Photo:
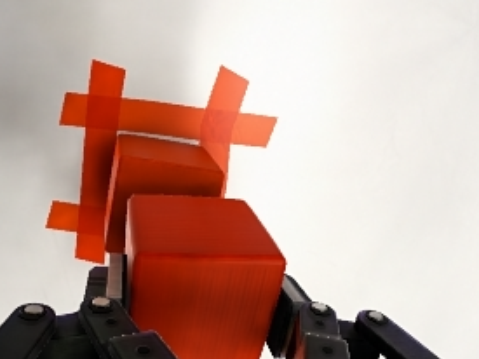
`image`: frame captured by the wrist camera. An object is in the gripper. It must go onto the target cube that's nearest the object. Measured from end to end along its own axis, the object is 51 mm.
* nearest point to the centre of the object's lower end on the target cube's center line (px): (168, 233)
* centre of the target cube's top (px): (163, 215)
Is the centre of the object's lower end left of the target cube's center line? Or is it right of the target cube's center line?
right
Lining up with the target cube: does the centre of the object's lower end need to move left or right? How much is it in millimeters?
4.3 mm left
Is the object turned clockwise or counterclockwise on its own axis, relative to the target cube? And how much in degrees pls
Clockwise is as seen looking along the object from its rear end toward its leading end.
7 deg counterclockwise
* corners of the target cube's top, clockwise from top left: (119, 155), (227, 172), (202, 268), (103, 254)
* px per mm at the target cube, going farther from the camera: 2.0
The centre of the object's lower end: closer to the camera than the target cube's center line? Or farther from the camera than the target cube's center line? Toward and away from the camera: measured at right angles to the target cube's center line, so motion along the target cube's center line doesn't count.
farther
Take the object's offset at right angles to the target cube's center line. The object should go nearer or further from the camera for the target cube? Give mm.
Nearer, 9.4 mm.
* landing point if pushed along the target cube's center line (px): (177, 230)
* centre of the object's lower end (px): (183, 249)
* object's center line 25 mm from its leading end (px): (191, 281)
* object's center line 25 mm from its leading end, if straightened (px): (191, 281)
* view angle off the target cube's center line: 24 deg
